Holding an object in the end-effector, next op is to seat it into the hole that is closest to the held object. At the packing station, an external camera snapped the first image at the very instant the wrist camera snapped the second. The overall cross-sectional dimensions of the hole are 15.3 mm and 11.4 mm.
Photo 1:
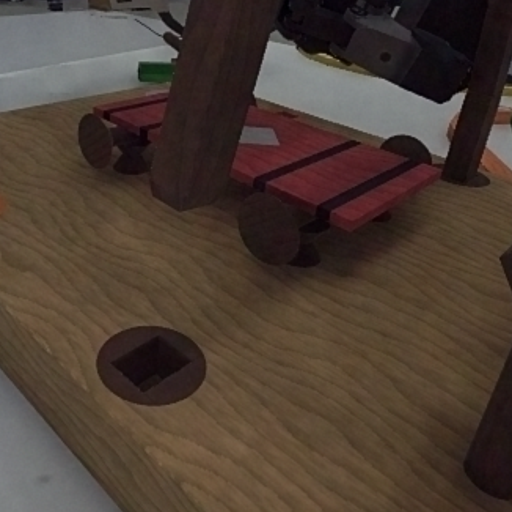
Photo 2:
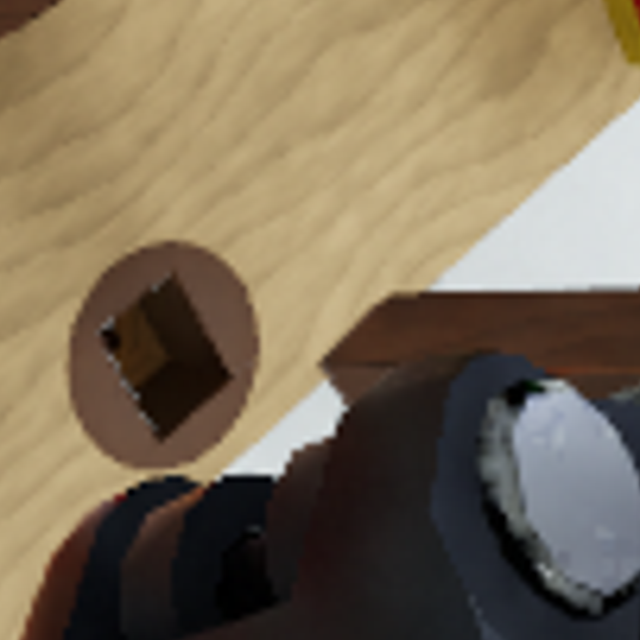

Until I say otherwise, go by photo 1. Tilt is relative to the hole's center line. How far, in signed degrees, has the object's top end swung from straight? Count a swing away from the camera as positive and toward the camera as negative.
+3.9°
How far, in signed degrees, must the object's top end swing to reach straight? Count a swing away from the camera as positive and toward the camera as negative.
-3.9°
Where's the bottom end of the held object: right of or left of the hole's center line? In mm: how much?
Right, 4.5 mm
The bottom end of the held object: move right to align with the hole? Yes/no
No
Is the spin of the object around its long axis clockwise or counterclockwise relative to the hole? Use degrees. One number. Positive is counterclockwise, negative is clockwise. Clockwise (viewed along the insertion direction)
3.8
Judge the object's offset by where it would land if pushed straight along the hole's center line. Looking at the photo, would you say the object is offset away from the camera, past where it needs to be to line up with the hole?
Yes
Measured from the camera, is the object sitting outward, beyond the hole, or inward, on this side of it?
Outward
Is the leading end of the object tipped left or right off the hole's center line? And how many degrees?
Left, 8.9°
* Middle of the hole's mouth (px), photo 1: (151, 362)
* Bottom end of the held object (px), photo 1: (183, 200)
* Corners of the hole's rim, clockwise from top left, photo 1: (112, 363), (159, 336), (190, 361), (143, 391)
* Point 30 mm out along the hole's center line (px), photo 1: (158, 262)
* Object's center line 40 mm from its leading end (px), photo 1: (229, 23)
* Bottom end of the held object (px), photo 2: (374, 384)
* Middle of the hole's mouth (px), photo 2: (166, 357)
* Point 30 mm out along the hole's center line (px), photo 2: (317, 406)
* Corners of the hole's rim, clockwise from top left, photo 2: (101, 333), (173, 275), (228, 379), (159, 438)
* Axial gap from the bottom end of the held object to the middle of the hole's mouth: 44.0 mm
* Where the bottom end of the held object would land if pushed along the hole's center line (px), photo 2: (140, 314)
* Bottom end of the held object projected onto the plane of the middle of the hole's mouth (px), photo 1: (170, 350)
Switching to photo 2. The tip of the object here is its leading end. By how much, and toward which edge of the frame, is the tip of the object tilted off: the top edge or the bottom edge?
8.5° toward the bottom edge
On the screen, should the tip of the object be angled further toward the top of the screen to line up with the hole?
Yes
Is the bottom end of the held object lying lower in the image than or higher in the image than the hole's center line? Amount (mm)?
Higher, 4.0 mm
